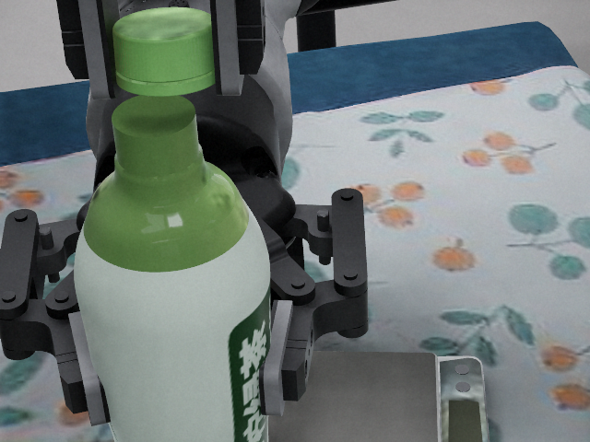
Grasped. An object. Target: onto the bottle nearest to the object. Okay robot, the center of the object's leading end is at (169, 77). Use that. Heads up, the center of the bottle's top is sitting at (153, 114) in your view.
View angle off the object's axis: 70°
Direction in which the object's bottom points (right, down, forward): [0.04, 0.89, 0.44]
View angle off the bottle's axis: 58°
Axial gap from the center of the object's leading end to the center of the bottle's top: 16.2 mm
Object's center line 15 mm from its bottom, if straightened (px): (163, 32)
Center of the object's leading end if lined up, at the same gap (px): (147, 67)
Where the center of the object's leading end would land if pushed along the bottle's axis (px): (174, 124)
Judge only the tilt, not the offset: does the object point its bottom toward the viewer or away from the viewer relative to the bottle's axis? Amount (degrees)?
Toward, 10°
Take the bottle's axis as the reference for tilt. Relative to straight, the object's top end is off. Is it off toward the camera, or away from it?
away
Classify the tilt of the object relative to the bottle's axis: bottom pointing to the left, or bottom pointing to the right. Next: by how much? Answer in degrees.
Left, 2°
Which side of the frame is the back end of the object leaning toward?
Right
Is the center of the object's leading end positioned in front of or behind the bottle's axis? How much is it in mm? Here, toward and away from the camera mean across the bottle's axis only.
In front, 7.1 mm
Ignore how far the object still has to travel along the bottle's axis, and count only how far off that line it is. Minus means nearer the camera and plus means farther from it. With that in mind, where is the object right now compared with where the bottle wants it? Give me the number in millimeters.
-7.1 mm
